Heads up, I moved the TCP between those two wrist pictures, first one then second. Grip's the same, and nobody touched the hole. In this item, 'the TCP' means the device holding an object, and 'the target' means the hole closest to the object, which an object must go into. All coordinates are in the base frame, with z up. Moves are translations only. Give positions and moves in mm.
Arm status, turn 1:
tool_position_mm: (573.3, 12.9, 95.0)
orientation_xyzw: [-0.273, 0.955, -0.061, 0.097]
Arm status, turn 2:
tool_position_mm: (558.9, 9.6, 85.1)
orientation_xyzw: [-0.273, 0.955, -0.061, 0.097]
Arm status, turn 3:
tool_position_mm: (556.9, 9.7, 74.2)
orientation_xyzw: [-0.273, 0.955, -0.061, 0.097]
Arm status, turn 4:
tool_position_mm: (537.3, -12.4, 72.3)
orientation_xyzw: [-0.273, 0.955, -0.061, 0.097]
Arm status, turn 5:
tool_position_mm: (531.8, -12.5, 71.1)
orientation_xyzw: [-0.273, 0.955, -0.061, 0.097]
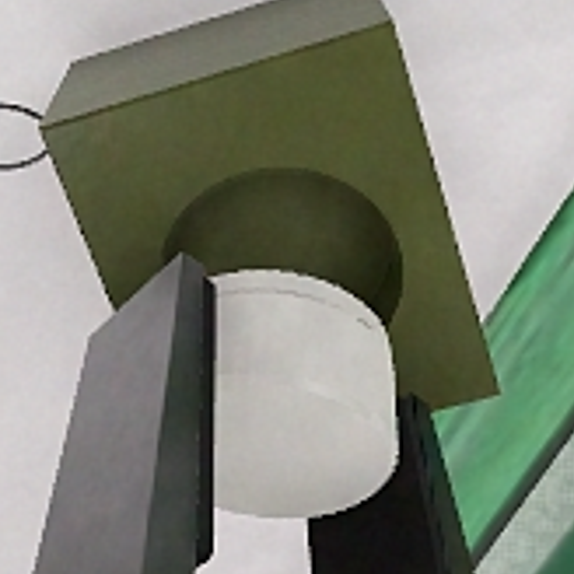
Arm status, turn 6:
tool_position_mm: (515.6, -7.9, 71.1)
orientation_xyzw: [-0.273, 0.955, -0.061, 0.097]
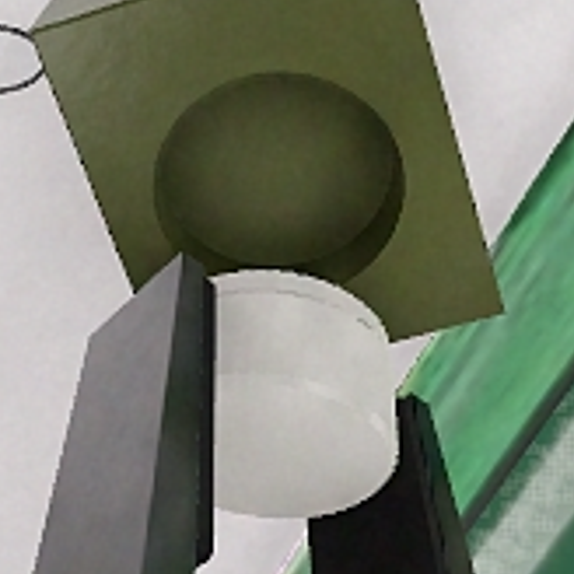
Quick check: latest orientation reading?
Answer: [-0.273, 0.955, -0.061, 0.097]
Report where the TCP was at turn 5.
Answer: (531.8, -12.5, 71.1)
